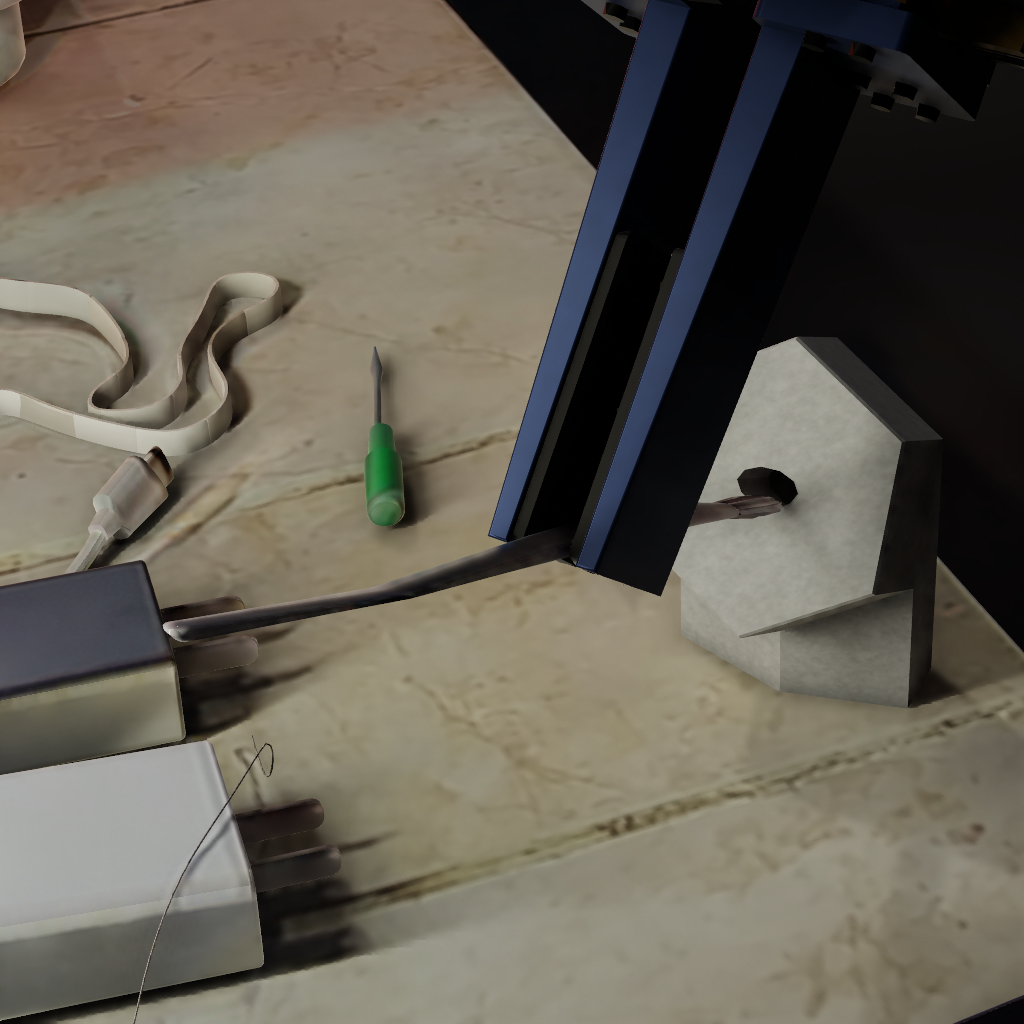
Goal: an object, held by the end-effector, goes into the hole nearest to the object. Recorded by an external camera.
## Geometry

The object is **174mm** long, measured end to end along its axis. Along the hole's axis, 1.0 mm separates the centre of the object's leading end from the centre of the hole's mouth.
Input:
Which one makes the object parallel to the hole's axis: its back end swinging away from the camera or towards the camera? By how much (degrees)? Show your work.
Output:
If it were straight, the object would be seen about 25° from end-on
It's seen about 26° from end-on
Its back end leans 26 - 25 = 1° away from the camera, so its leading end points towards the camera
=> towards, 1°
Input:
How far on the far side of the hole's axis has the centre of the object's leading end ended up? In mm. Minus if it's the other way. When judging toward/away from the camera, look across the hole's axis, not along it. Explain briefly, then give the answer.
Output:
Leading end at (769, 502), hole at (766, 488)
Gap along the axis ≈ 1.0 mm
Pushed straight in, it lands at (772, 502)
Its miss has a component of 4.0 px towards the camera
Scale that way ≈ 5.16 px/mm
Offset = 4.0 / 5.16 = 0.8 mm
=> -0.8
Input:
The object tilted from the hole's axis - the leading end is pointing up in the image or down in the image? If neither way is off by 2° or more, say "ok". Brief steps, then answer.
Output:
Leading end at (769, 502)
50 mm back along its center line: (635, 532)
If it were straight, that would be at (640, 514)
The difference has a component of 17.2 px down in the image
At about 6.18 px/mm, that's 17.2 / 6.18 = 2.8 mm
Its back end leans asin(2.8 / 50) = 3° that way, so its leading end points up in the image
=> up
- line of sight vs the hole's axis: 25°
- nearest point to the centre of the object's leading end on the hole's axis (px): (764, 488)
